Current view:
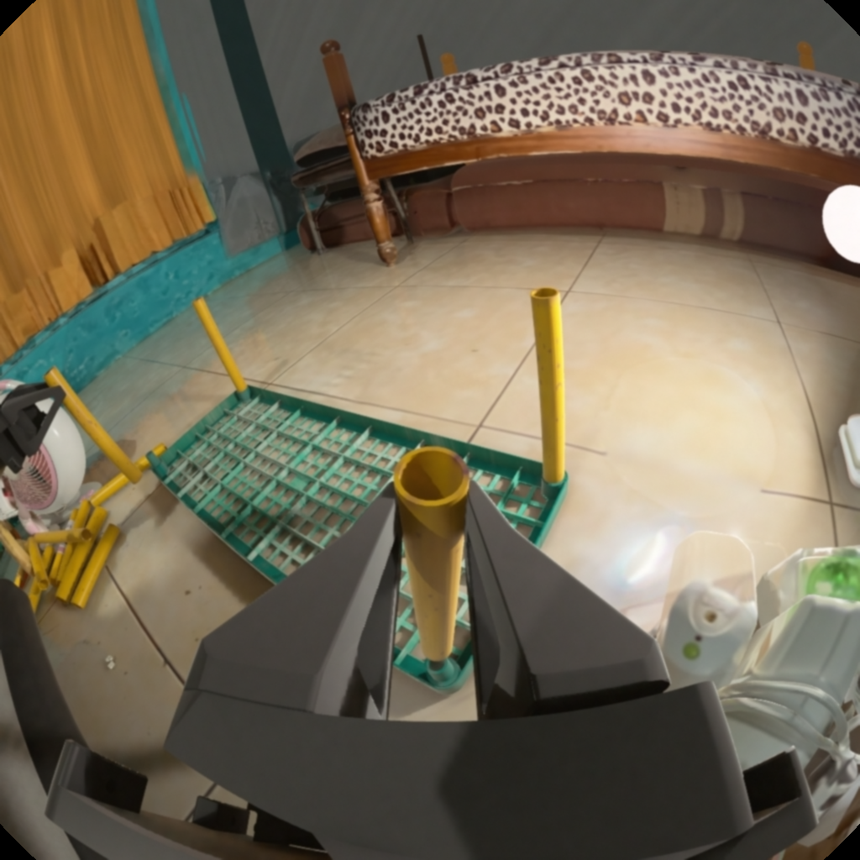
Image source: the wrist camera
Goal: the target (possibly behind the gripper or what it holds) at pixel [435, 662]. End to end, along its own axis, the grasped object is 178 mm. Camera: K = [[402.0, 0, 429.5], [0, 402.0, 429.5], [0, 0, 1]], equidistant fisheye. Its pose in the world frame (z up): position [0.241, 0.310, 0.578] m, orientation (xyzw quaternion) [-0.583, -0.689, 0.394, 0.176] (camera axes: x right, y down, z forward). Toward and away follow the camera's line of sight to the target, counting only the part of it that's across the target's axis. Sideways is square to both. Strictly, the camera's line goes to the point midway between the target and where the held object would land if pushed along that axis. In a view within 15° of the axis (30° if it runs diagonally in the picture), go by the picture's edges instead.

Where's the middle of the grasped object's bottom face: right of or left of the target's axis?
Right
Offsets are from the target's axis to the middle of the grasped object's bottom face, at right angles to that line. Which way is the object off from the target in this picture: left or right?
right
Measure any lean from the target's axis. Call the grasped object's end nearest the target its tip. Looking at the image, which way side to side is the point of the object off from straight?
Left
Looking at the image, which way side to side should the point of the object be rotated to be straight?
Right
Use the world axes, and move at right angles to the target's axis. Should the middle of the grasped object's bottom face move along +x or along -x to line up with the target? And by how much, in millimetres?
8.0 mm +x
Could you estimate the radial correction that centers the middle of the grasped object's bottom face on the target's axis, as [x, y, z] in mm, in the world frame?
[8.0, -0.9, 0.0]
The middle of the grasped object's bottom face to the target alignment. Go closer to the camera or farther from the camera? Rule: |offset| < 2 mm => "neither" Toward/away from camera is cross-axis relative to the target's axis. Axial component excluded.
Closer
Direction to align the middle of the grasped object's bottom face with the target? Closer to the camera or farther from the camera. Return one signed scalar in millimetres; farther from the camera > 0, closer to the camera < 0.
-4.8
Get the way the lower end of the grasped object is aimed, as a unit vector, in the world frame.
[-0.03, -0.21, -0.98]
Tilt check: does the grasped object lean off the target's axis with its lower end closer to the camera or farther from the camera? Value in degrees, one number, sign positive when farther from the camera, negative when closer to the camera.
10
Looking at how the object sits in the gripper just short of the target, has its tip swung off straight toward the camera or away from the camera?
Its tip has swung 10° away from the camera.
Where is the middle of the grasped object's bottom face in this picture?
(436, 646)
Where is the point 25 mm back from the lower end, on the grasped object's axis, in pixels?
(436, 636)
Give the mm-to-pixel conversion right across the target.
1.5
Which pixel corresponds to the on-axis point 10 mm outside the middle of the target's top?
(432, 658)
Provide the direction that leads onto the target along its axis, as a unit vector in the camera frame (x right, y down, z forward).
[0.22, 0.75, 0.63]
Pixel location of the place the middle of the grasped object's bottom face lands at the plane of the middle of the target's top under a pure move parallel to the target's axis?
(440, 652)
